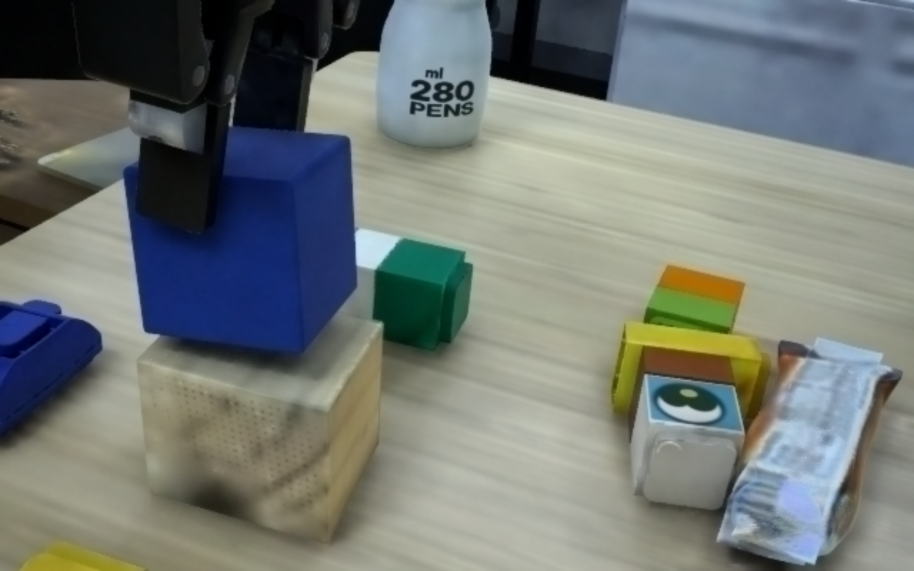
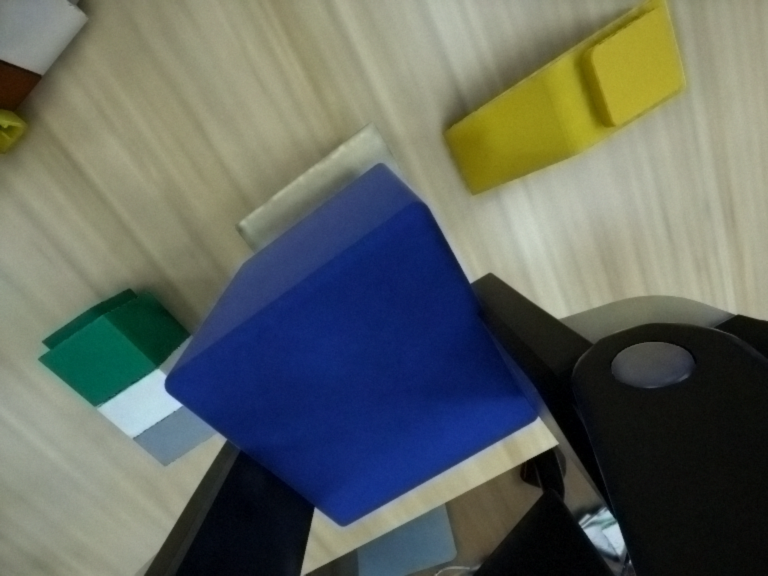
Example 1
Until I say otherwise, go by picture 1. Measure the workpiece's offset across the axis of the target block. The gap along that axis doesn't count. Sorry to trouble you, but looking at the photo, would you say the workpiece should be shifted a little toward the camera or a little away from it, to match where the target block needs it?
toward
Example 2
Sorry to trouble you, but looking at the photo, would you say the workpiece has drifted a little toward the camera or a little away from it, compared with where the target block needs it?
away
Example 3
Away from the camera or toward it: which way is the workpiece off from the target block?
away
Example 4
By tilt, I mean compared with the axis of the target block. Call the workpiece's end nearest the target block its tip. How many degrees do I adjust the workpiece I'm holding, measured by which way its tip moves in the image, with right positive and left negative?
-4°
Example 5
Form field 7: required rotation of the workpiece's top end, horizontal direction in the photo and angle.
Right, 4°
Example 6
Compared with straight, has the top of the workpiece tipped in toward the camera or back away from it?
It has tipped 7 degrees back away from the camera.
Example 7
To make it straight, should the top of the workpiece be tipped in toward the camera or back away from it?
It should be tipped 7 degrees in toward the camera.
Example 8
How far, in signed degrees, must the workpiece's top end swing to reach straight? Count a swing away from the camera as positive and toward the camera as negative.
-7°
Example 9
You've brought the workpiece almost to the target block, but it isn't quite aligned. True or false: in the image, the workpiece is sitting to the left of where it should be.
True
